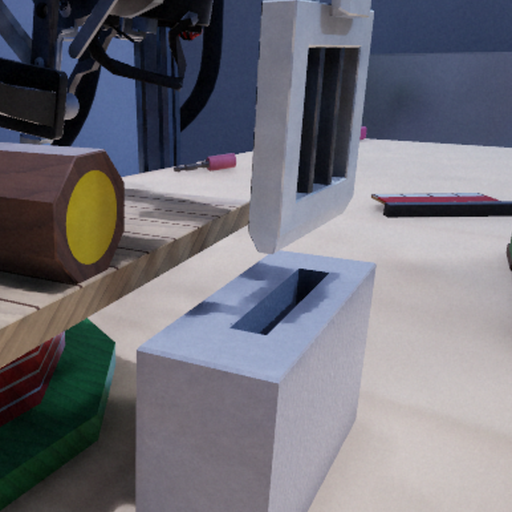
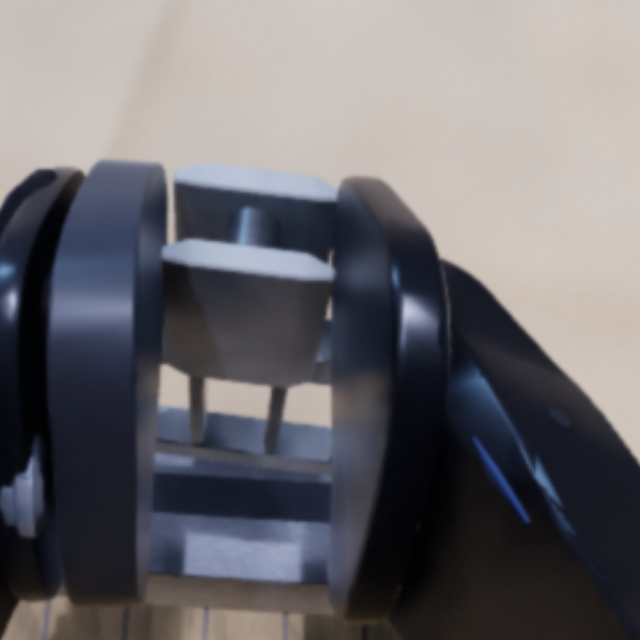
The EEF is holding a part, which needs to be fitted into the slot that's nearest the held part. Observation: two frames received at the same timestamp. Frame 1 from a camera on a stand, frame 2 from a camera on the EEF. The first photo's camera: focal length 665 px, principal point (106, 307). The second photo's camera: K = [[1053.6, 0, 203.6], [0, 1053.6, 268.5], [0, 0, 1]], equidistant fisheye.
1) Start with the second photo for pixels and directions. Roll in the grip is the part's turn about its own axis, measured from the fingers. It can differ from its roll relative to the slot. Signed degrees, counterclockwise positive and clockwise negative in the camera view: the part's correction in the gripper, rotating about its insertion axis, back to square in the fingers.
5.0°
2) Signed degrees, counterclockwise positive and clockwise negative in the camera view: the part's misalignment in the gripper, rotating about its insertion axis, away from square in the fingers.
-5.0°
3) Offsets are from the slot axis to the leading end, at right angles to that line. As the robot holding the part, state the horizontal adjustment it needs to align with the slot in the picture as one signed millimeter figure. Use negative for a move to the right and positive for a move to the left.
-2.0 mm
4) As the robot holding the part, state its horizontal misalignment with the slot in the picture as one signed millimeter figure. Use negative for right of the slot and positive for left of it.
+2.0 mm
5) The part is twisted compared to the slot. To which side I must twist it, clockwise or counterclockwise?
Counterclockwise
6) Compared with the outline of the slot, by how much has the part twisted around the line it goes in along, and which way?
Clockwise, 4.0°.
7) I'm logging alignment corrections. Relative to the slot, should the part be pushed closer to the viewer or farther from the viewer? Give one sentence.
It should be pushed closer to the viewer.
